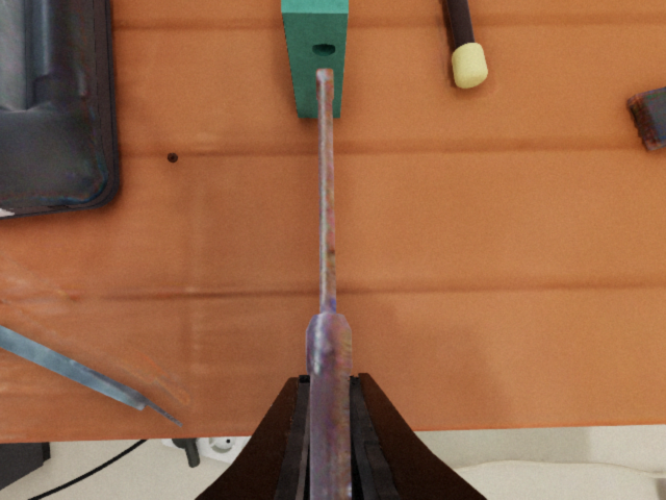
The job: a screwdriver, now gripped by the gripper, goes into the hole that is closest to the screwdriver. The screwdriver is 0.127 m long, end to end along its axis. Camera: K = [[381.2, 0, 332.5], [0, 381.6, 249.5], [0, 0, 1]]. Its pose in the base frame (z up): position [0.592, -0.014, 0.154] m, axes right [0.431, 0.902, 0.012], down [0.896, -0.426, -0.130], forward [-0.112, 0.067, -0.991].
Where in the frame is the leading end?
[324, 70]
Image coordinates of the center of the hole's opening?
[323, 50]
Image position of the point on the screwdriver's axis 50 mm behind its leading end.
[327, 228]
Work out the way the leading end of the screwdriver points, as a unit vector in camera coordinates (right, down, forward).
[-0.02, -0.97, 0.24]
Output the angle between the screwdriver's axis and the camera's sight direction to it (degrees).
51°
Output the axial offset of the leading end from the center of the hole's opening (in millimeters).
7.6 mm
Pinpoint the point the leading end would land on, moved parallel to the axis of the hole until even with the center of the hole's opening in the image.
[324, 47]
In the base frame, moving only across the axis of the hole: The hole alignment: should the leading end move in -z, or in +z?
-z
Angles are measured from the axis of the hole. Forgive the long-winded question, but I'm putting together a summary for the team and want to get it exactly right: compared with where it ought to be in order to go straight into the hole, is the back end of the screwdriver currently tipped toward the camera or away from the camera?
Toward
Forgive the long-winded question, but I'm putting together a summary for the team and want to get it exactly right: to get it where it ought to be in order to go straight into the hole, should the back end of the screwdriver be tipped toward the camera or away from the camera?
Away
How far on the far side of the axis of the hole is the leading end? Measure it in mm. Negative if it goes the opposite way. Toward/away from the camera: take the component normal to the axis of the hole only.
-1.5
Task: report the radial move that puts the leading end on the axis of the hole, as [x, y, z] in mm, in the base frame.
[-0.1, -0.2, -1.5]
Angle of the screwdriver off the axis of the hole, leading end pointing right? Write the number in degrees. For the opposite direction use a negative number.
-1
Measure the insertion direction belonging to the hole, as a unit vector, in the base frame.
[-0.91, 0.43, 0.00]
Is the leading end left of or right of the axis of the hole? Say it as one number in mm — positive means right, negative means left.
0.2
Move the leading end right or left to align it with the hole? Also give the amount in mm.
left, 0.2 mm
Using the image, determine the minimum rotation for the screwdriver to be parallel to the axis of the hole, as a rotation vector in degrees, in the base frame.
[3, 6, -1]
